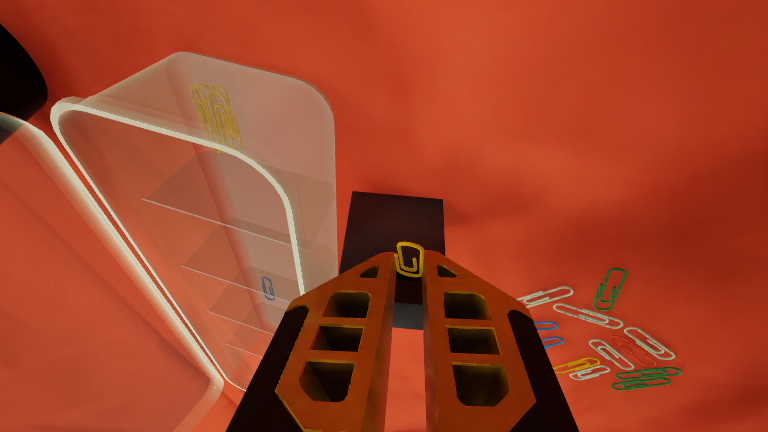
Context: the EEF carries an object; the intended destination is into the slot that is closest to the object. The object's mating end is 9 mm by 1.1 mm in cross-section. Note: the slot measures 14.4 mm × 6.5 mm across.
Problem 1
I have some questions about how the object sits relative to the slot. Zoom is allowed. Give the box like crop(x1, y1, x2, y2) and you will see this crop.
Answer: crop(310, 180, 480, 350)
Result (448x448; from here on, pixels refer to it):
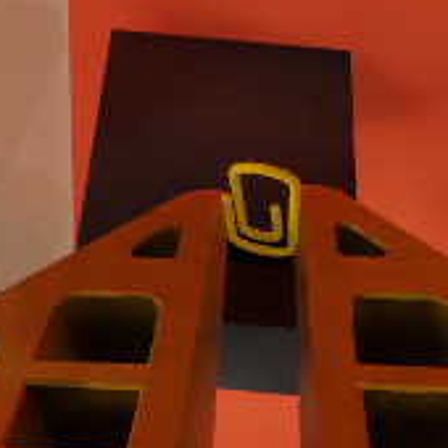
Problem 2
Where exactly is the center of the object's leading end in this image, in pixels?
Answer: (262, 251)
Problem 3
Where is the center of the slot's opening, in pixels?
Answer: (246, 244)
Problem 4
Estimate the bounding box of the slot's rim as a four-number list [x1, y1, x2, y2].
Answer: [195, 221, 295, 267]
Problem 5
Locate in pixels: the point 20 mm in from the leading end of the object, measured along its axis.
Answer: (258, 208)
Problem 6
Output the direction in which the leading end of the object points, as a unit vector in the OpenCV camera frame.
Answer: [0.08, 0.39, 0.92]
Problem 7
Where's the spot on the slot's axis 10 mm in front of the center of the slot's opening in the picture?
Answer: (253, 205)
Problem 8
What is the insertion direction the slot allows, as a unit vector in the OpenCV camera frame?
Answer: [-0.06, 0.65, 0.75]
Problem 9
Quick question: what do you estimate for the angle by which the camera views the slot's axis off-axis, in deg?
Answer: 33
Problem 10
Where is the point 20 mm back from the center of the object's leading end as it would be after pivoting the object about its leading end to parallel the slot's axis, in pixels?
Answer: (281, 160)
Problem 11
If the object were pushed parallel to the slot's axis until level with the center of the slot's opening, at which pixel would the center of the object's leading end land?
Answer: (253, 294)
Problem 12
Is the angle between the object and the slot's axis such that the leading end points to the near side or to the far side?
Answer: Far side
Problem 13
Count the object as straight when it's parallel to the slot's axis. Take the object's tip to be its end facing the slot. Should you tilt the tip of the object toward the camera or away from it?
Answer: toward
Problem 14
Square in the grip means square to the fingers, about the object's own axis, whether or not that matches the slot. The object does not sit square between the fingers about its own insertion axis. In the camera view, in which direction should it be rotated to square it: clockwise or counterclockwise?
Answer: Counterclockwise
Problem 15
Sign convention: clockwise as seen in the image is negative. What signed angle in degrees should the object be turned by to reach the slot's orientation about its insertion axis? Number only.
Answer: 9
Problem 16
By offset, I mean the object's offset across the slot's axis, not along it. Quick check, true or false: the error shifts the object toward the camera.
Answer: True
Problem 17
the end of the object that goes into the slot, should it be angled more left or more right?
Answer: left
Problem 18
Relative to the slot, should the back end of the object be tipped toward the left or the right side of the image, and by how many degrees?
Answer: Toward the right side, 5 degrees
